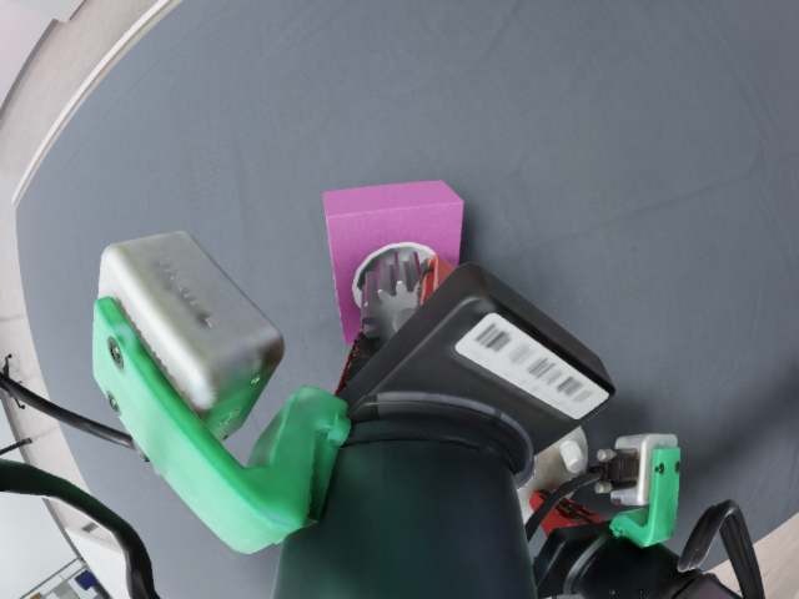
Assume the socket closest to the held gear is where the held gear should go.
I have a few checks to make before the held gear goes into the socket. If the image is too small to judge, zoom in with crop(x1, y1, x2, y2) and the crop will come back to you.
crop(320, 180, 510, 370)
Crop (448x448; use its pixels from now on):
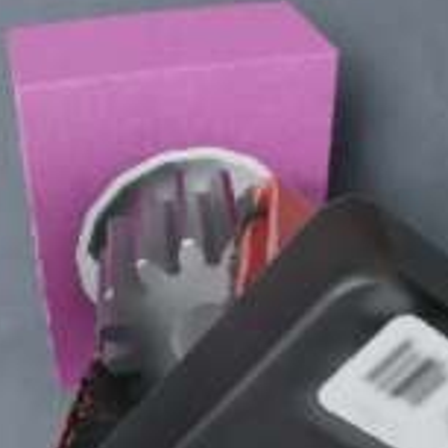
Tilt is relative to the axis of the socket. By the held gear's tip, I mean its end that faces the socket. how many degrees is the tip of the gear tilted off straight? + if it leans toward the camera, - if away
-5.4°
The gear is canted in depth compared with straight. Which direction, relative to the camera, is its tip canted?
Away from the camera
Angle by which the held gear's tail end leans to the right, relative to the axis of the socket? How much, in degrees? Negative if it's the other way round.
-8.6
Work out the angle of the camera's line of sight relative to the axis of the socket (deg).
37.9
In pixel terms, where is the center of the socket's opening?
[188, 247]
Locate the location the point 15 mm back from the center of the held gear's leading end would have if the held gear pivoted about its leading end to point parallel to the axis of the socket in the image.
[220, 303]
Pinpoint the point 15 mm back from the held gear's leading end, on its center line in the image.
[207, 302]
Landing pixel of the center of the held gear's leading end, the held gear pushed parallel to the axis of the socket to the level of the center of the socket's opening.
[187, 225]
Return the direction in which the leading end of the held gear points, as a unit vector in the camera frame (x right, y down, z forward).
[-0.07, -0.58, 0.81]
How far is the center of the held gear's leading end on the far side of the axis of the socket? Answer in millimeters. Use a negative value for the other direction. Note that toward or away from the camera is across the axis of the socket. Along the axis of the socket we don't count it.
-5.8
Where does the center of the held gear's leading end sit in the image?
[201, 258]
